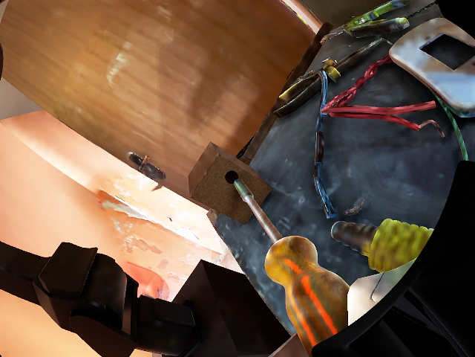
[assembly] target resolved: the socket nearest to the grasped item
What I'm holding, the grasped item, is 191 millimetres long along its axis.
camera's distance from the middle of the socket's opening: 17.9 cm
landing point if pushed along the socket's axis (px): [238, 182]
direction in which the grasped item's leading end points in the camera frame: [-0.23, -0.33, 0.92]

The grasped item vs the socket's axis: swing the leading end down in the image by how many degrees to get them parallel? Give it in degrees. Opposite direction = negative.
-2

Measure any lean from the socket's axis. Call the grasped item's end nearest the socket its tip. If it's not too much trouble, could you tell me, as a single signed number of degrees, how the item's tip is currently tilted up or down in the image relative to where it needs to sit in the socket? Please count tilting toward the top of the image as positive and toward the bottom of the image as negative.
-2°
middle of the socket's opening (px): [231, 177]

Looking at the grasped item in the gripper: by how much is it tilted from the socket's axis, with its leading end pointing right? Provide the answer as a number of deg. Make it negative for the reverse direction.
1
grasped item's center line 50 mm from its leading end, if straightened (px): [257, 211]
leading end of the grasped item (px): [238, 183]
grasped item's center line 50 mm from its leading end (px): [255, 208]

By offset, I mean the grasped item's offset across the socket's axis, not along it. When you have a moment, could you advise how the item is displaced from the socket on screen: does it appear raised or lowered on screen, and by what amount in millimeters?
Lowered, 6.0 mm

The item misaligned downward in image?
Yes
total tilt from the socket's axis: 3 degrees
